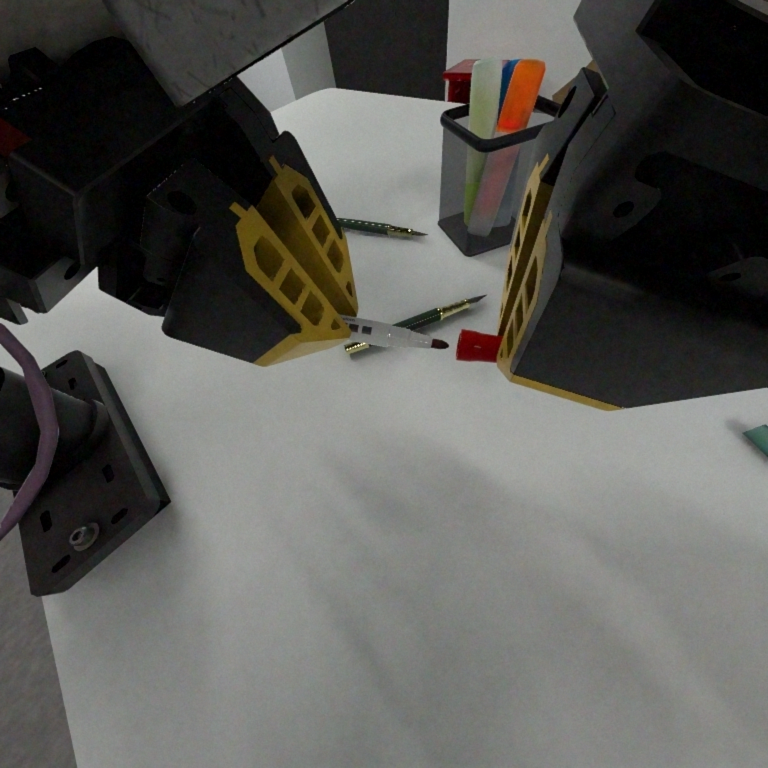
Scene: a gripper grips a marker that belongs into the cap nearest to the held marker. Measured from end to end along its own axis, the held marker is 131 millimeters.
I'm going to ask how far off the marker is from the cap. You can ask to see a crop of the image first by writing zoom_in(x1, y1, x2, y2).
zoom_in(380, 300, 480, 400)
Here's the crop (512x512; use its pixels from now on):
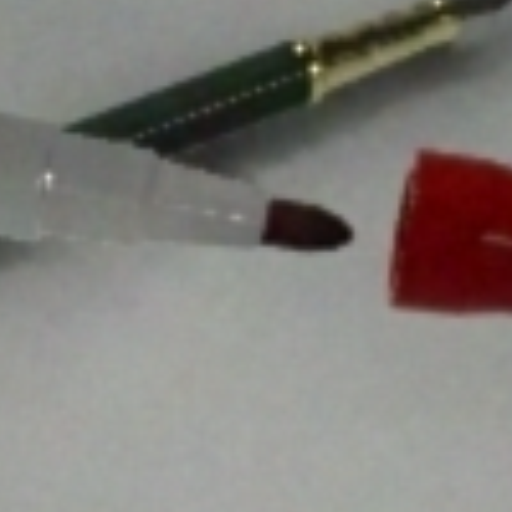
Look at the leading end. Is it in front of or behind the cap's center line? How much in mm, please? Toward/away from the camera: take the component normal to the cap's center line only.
Unclear from this view: probably between 8.0 mm in front and 18.0 mm behind. I'd look again from closer, or from another side.
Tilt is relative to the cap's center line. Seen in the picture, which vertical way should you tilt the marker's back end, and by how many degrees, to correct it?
Down, 2.6°
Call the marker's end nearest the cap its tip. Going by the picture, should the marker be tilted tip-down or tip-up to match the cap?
tip-up
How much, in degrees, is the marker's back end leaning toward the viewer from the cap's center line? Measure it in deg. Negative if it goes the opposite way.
5.3
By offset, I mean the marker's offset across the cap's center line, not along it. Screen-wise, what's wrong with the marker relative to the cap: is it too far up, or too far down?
It's too far down on the screen.
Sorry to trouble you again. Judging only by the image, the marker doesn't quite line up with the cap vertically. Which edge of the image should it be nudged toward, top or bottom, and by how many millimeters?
Top, 1.1 mm
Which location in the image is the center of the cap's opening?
(400, 229)
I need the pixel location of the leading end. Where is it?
(353, 236)
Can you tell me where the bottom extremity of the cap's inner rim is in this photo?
(390, 290)
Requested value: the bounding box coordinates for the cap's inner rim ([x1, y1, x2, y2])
[389, 168, 412, 289]
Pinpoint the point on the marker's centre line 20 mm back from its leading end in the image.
(142, 199)
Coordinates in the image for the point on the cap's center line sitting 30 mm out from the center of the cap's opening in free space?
(61, 185)
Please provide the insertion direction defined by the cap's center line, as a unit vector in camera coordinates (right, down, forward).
[0.97, 0.16, -0.17]
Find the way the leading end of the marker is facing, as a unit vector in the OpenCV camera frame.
[0.98, 0.19, -0.07]
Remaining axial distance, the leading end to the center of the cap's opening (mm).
3.5 mm
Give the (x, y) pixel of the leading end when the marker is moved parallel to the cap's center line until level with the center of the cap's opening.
(391, 241)
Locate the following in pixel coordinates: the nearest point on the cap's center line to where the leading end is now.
(360, 224)
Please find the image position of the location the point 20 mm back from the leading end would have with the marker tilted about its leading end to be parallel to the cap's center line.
(142, 208)
